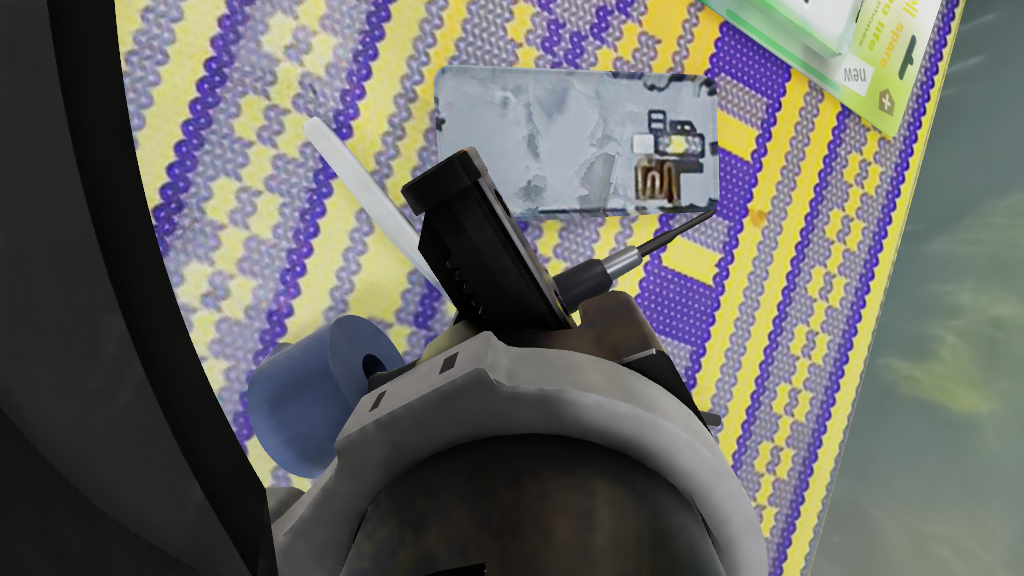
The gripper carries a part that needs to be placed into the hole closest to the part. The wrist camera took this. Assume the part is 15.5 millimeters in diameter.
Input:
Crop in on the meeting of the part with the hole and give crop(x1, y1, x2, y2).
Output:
crop(280, 320, 450, 490)
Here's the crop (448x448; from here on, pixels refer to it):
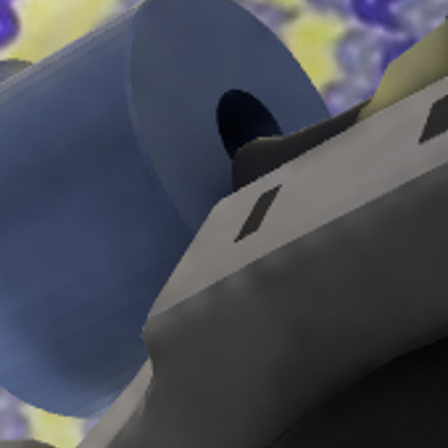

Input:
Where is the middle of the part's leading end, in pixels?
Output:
[264, 199]

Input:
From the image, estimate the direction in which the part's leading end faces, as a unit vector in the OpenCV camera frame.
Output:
[-0.86, 0.49, 0.17]

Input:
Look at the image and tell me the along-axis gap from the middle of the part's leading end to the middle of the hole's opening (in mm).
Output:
3 mm

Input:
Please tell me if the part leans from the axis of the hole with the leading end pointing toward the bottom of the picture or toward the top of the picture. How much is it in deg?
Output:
down, 0.7°

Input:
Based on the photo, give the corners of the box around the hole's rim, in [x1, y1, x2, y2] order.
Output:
[216, 89, 291, 193]

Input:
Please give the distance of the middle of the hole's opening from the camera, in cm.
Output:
20.2 cm

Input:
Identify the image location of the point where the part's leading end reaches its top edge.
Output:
[237, 148]

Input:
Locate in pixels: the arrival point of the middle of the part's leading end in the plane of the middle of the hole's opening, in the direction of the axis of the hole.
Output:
[247, 208]

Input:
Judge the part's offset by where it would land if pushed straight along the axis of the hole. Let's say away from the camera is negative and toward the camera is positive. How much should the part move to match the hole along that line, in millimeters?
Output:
-10 mm

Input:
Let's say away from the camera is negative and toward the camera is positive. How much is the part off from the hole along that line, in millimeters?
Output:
+10 mm

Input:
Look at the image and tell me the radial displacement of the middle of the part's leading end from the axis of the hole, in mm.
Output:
13 mm
